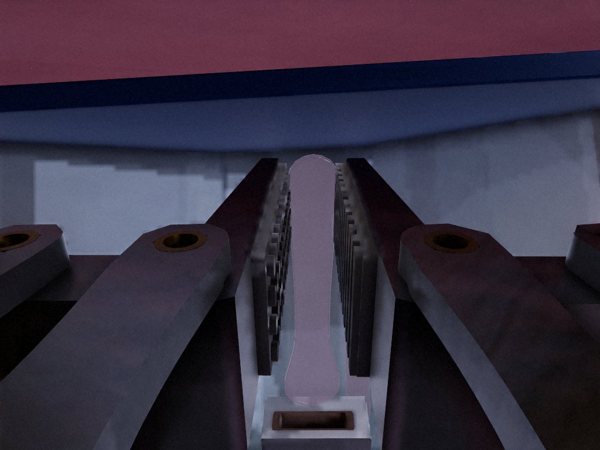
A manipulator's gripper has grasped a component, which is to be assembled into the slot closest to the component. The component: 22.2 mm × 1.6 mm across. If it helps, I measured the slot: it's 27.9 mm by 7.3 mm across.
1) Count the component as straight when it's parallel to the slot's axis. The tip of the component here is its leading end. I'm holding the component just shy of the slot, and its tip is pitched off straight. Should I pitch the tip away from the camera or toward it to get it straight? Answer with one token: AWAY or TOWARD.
TOWARD
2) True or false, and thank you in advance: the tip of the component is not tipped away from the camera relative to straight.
False
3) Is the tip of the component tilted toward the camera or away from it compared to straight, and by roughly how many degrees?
Away from the camera, 12°
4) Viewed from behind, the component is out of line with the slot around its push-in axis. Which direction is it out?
Counterclockwise
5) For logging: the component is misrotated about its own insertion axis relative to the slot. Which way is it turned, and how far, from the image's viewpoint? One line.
counterclockwise 4 degrees
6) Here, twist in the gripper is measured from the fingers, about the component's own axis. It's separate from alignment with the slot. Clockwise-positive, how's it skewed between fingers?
-4°
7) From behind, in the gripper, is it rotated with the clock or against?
against
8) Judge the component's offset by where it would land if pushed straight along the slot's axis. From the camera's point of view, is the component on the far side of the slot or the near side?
The far side
